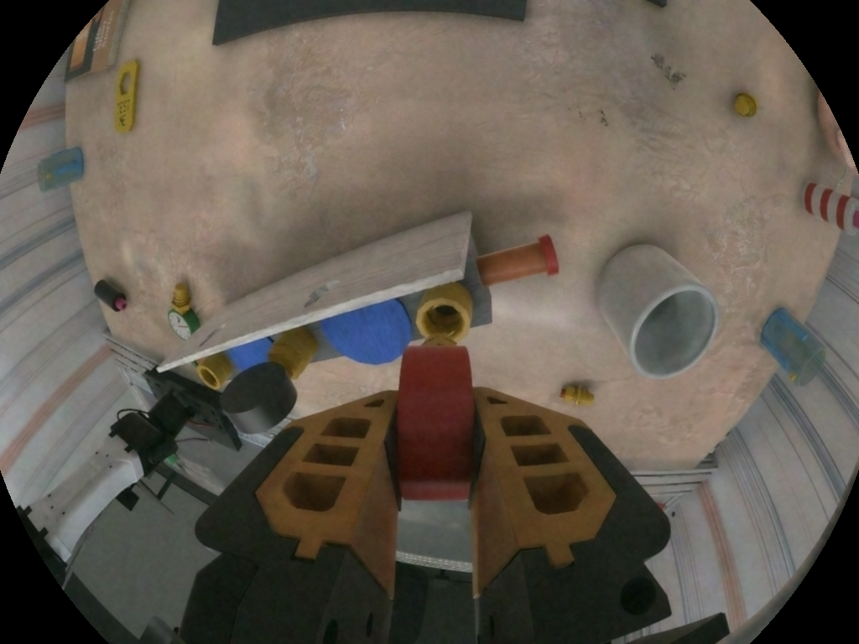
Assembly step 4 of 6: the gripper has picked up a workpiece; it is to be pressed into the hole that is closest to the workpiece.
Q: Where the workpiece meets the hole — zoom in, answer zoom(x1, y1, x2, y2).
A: zoom(330, 270, 550, 490)
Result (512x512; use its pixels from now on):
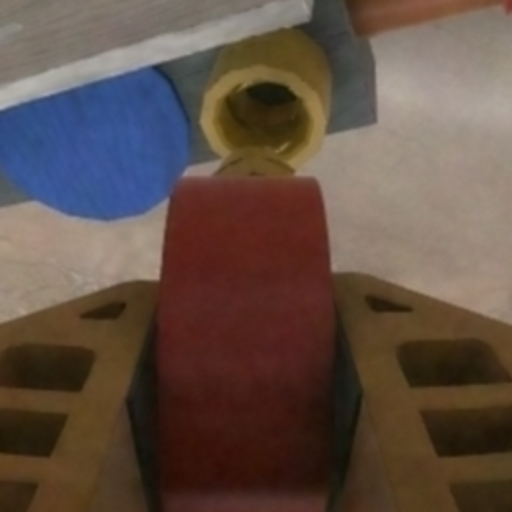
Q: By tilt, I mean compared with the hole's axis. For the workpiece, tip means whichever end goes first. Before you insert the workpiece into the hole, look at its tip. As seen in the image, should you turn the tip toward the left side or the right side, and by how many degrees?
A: The right side, 5 degrees
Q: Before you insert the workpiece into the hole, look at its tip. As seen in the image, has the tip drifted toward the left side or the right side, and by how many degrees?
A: The left side, 5 degrees
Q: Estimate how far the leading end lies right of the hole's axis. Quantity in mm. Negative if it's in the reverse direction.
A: +1
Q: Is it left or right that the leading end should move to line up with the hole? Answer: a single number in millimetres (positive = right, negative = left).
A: -1
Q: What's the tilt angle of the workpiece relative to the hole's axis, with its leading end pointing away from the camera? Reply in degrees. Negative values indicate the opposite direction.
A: +14
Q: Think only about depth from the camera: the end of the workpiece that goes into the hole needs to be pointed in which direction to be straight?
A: Toward the camera
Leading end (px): (253, 177)
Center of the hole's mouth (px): (262, 122)
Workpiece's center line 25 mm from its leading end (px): (253, 234)
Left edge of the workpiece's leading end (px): (218, 170)
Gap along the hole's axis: 21 mm
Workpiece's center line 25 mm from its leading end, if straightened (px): (234, 259)
